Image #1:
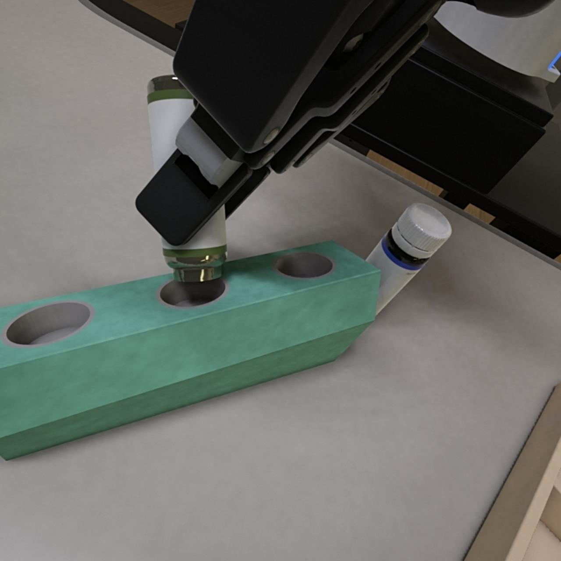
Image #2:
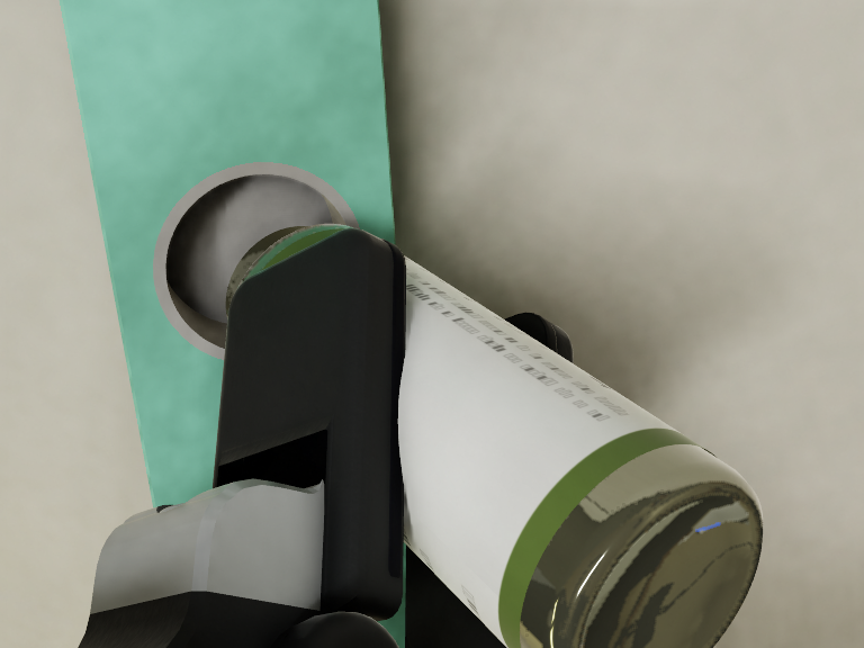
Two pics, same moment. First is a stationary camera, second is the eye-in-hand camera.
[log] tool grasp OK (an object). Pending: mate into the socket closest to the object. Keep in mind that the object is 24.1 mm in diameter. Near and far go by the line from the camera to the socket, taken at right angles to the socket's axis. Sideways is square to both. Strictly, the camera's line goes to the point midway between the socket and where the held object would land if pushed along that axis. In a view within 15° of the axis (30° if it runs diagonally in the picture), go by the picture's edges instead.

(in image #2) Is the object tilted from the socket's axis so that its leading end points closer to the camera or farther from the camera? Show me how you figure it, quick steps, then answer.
If it were straight, the object would be seen about 23° from end-on
It's seen about 35° from end-on
Its rear end leans 35 - 23 = 12° farther from the camera, so its leading end points closer to the camera
Answer: closer

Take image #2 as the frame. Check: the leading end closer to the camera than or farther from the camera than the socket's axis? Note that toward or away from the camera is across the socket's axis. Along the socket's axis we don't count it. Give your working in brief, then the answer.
Image #2: leading end at (291, 293), socket at (262, 266)
Image #1: leading end at (197, 276), socket at (193, 289)
Let g be the gap along the axis, d the offset away from image #2's camera, and s the offset to the right in image #2
s ≈ 1.5 mm
In image #2 it looks 4.8 mm out along the axis: 0.35 g + 0.94 d - 0.01 s = 4.8
In image #1 it looks 4.8 mm out along the axis: 0.88 g + 0.26 d + 0.4 s = 4.8
Solving: g = 3.7 mm, d = 3.8 mm
Answer: farther
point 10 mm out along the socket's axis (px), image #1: (189, 266)
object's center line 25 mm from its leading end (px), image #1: (192, 211)
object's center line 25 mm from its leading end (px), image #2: (391, 374)
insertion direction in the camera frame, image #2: [-0.32, -0.36, 0.88]
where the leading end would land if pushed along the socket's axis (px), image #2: (285, 283)
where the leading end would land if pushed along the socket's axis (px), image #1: (198, 284)
